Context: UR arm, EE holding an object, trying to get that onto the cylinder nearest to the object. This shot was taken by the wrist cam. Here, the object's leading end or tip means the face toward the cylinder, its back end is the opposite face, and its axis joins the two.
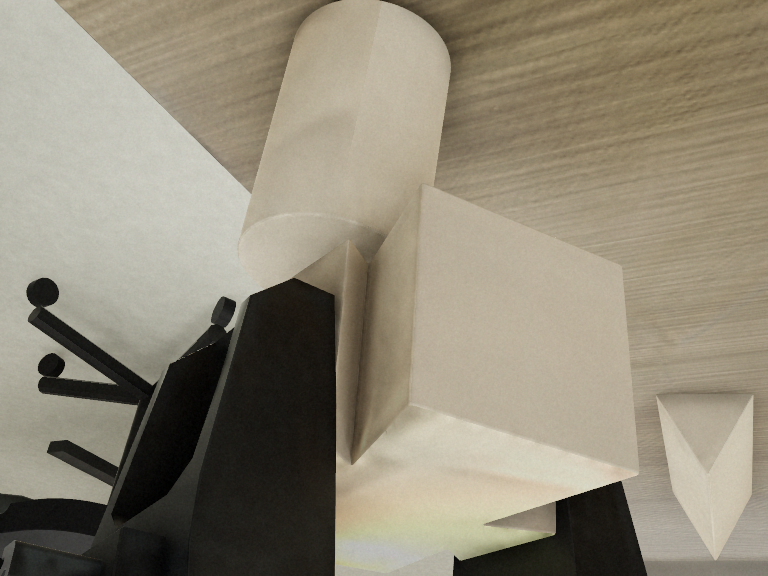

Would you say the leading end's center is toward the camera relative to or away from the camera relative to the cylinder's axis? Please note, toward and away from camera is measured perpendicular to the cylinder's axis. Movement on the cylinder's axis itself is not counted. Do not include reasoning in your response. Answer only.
toward

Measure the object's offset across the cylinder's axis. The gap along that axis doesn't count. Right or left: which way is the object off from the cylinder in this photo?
It's off to the right.

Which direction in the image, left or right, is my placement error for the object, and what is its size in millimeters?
Right, 14.5 mm

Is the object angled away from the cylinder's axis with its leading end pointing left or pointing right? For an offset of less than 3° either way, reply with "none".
left

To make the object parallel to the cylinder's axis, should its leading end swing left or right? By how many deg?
right, 5°

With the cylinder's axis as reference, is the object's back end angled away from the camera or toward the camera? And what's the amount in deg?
toward, 1°

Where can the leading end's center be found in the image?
[412, 324]

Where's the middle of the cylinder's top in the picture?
[327, 269]

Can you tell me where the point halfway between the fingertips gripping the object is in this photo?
[407, 377]

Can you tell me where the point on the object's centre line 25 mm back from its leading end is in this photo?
[404, 481]

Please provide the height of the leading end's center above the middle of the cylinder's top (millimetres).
8.3 mm

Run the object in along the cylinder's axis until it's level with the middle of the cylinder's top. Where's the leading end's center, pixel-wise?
[419, 278]
